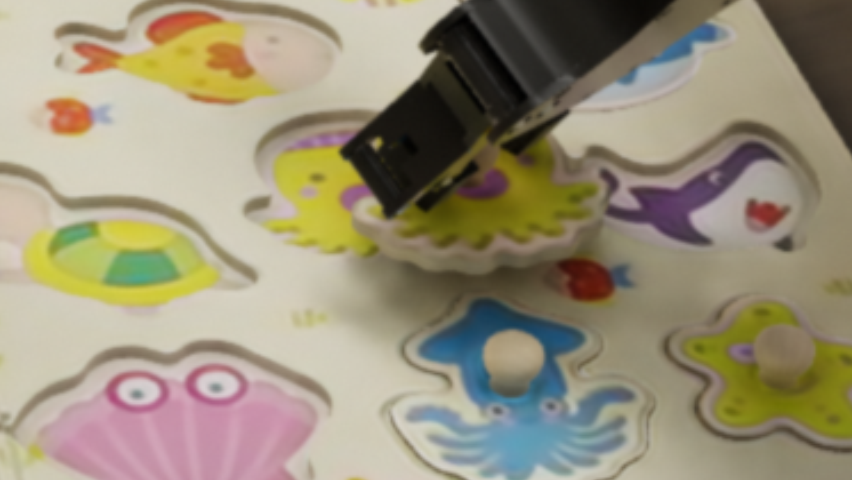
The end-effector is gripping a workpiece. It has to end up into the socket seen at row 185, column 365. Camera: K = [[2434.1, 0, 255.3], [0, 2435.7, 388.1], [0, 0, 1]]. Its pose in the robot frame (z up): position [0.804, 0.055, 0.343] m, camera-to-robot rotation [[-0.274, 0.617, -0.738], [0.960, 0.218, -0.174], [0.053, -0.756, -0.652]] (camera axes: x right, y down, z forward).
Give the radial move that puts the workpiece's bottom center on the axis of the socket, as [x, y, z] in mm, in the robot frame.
[-12.6, -27.1, 0.0]
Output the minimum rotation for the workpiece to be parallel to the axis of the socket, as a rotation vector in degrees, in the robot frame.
[2, -3, 0]
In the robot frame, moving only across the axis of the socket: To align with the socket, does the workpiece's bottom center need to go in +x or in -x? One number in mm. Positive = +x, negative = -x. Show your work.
Move right ≈ -24.8 mm, along [-0.16, 0.99, 0.00]
Move away from the camera ≈ 16.7 mm, along [-0.99, -0.16, 0.00]
x: -24.8 × -0.16 + 16.7 × -0.99 = -12.6 mm
So: -12.6
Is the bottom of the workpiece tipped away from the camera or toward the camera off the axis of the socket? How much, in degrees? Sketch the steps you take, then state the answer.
Bottom at (473, 195)
10 mm back along its center line: (479, 160)
If it were straight, that would be at (478, 159)
The difference has a component of 1.5 px toward the camera
At about 2.58 px/mm, that's 1.5 / 2.58 = 0.6 mm
Its top leans asin(0.6 / 10) = 3° that way, so its bottom points away from the camera
So: away, 3 degrees
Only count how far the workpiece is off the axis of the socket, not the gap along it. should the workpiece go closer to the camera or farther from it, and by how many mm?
farther from the camera, 16.7 mm
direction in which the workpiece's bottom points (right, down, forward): [-0.07, 0.71, 0.70]
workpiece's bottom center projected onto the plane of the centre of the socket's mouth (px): (467, 239)
